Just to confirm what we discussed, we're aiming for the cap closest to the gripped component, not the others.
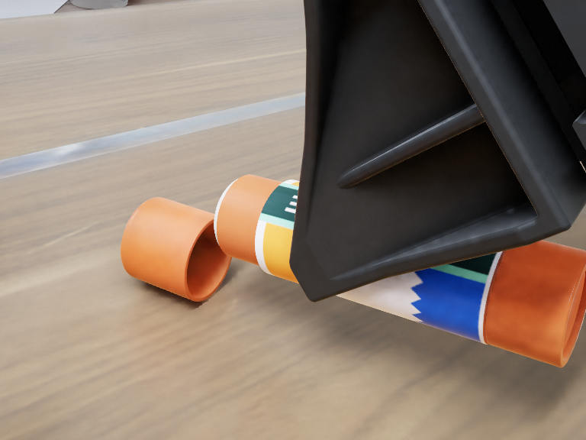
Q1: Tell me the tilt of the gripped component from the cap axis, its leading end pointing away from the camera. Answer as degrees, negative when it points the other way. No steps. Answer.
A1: +7

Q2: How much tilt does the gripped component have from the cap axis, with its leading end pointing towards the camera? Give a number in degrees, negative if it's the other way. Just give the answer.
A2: -7

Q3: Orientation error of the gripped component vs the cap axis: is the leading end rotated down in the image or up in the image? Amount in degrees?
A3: 1° down

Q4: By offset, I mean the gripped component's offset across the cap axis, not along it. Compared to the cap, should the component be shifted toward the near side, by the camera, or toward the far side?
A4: Toward the far side, 8 mm.

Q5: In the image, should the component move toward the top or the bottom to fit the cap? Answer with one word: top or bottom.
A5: bottom

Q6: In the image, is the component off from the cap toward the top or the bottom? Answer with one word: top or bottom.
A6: top
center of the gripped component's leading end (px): [236, 214]
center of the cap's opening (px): [210, 259]
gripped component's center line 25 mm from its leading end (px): [308, 234]
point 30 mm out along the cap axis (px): [296, 289]
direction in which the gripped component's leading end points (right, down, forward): [-0.84, -0.23, 0.50]
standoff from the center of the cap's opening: 8 mm
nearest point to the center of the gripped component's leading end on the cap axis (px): [231, 266]
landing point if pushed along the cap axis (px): [214, 207]
